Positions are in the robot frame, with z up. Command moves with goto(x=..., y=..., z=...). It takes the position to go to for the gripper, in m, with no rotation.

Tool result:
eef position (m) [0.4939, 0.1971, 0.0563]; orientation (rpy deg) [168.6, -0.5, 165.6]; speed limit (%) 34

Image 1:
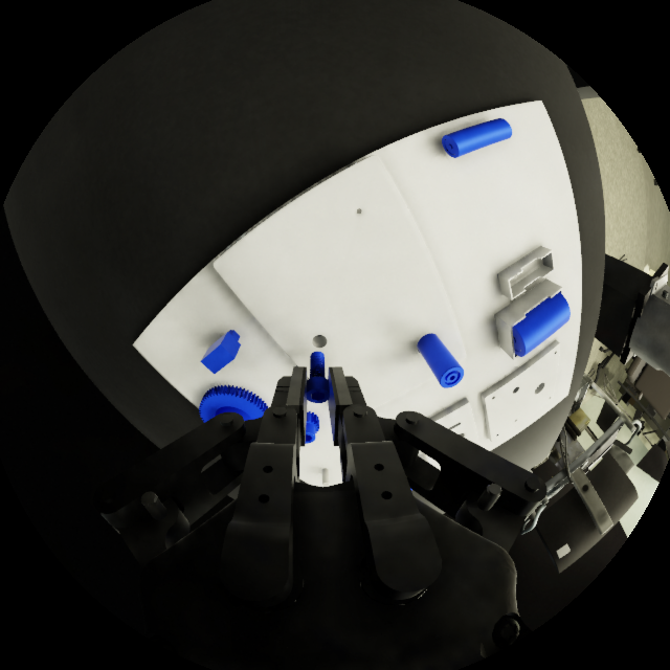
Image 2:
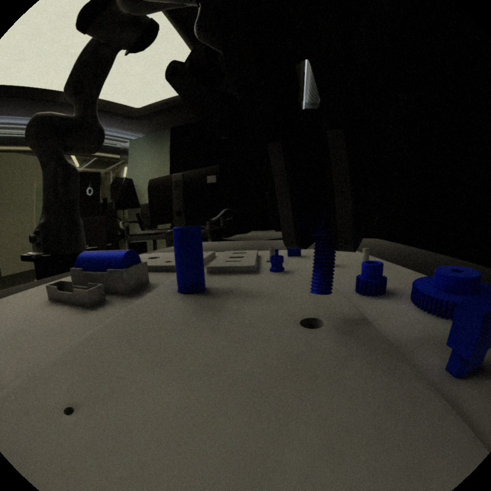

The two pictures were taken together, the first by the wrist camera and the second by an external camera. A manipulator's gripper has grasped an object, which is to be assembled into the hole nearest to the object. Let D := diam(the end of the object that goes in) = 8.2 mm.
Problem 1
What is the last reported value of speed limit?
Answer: 34%
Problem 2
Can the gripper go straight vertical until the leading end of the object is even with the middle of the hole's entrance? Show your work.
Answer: Now at [0.4939, 0.1971, 0.0563]
Move by [0.0000, 0.0000, -0.0108]
x: 0.4939 + 0.0000 = 0.4939
y: 0.1971 + 0.0000 = 0.1971
z: 0.0563 - 0.0108 = 0.0455
Answer: goto(x=0.4939, y=0.1971, z=0.0455)
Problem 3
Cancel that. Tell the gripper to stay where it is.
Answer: goto(x=0.4939, y=0.1971, z=0.0563)
